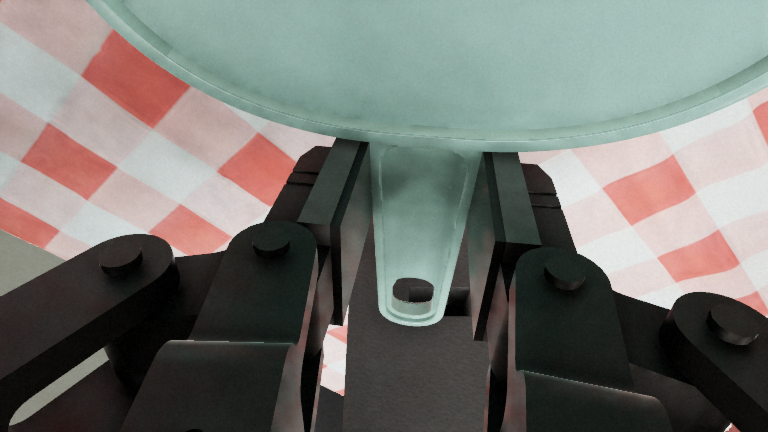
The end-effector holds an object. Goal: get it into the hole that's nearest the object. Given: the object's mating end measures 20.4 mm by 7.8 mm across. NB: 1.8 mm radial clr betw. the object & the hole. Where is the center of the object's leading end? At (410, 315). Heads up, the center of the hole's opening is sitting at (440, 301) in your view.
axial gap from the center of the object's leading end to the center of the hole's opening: 22 mm
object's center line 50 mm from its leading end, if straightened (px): (418, 256)

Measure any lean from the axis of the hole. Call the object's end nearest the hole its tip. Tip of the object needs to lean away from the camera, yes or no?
Yes

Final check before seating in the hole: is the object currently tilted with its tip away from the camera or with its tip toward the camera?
It is tilted with its tip 12° toward the camera.

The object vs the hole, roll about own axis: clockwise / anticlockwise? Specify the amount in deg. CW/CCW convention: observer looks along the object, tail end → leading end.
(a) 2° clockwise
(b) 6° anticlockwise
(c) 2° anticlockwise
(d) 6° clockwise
d

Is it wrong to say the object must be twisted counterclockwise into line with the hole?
No
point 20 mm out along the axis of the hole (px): (445, 283)
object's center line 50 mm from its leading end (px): (419, 218)

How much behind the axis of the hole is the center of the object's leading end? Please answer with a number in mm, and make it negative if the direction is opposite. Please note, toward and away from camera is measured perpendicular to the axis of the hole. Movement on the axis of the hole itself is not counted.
-15

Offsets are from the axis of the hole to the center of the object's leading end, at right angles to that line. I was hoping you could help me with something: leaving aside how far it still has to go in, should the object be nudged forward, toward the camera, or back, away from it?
back
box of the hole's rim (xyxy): [408, 286, 473, 316]
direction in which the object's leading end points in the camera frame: [0.00, 0.63, 0.77]
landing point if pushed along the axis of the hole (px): (408, 332)
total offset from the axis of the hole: 17 mm
